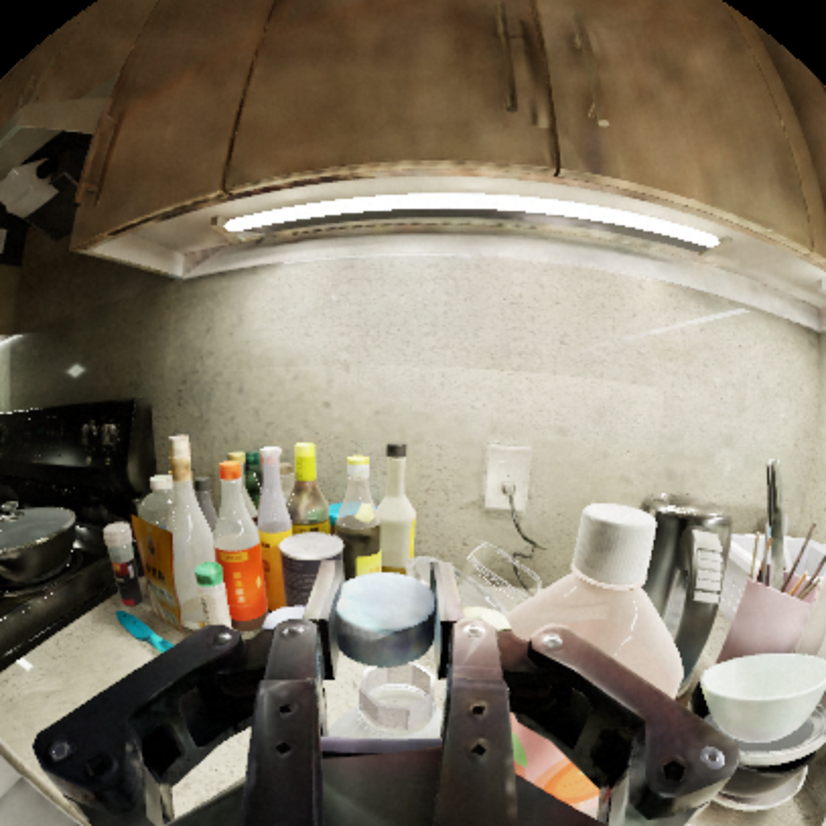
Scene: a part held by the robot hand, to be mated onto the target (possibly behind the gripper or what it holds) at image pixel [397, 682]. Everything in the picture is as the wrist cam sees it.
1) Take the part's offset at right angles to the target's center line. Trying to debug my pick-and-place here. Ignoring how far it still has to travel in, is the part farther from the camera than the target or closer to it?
Farther
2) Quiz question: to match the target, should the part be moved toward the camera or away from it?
Toward it
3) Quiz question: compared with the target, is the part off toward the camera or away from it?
Away from it
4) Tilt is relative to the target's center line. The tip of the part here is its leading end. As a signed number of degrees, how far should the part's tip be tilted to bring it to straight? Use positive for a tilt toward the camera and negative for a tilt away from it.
+5°
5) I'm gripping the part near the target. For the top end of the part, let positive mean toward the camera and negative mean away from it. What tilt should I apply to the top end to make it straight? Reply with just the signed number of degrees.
-5
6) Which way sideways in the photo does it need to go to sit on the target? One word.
right
